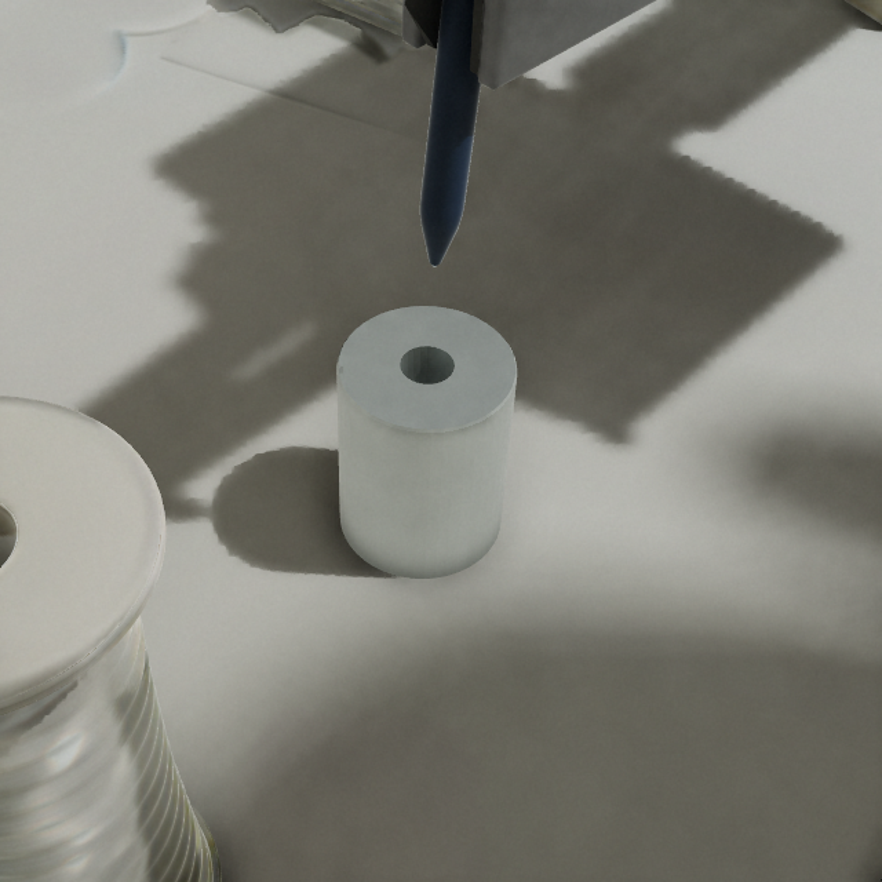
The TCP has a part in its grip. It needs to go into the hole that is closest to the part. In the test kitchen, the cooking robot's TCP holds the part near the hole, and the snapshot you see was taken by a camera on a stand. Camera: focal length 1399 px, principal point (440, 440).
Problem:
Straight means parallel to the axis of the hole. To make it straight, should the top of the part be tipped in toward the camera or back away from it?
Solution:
It should be tipped 3 degrees in toward the camera.
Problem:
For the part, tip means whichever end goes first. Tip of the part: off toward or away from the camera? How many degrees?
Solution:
Toward, 3°
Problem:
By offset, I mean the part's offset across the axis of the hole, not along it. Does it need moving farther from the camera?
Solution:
Yes.
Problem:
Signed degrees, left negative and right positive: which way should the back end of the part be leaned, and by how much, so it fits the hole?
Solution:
-4°
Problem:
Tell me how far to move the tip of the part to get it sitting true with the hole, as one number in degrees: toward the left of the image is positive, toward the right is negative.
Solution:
-4°
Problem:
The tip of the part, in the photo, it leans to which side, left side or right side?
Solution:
left
